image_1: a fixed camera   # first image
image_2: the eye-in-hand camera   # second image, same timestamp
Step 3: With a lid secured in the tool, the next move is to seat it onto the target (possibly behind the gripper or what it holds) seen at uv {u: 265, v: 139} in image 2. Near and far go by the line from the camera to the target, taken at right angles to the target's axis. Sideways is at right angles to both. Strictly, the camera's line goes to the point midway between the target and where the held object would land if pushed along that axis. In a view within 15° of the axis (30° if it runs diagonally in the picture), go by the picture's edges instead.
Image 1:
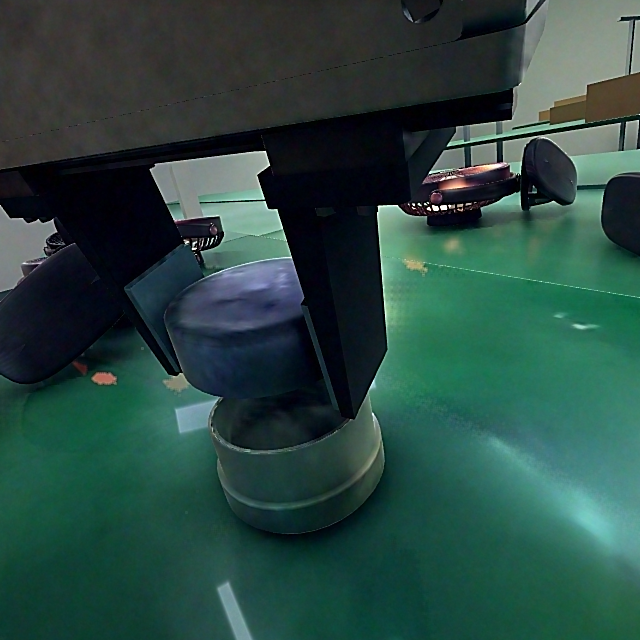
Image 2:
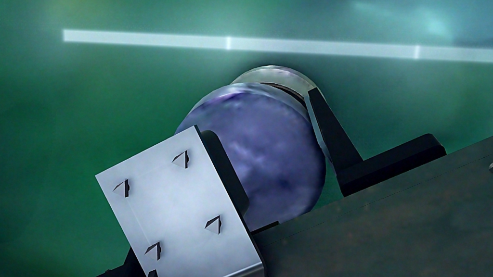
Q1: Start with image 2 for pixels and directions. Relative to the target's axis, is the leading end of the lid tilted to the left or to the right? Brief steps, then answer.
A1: Leading end at (249, 152)
20 mm back along its center line: (245, 172)
If it were straight, that would be at (240, 171)
The difference has a component of 5.1 px to the right
At about 2.58 px/mm, that's 5.1 / 2.58 = 2.0 mm
Its tail end leans asin(2.0 / 20) = 6° that way, so its leading end points to the left
Answer: left
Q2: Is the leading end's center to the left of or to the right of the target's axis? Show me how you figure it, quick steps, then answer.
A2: Leading end at (249, 152), target at (265, 139)
Gap along the axis ≈ 21.9 mm
Pushed straight on, it lands at (257, 136)
Its miss has a component of 8.3 px to the left
Scale that way ≈ 2.07 px/mm
Offset = 8.3 / 2.07 = 4.0 mm
Answer: left
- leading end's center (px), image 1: (271, 341)
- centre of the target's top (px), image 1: (288, 399)
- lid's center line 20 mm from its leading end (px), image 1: (259, 289)
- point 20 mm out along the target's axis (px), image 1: (275, 350)
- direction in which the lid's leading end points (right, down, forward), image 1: [0.14, 0.88, 0.46]
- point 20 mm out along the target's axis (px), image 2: (258, 154)
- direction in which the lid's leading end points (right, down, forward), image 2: [0.08, -0.34, 0.94]
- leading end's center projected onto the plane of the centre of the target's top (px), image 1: (285, 393)
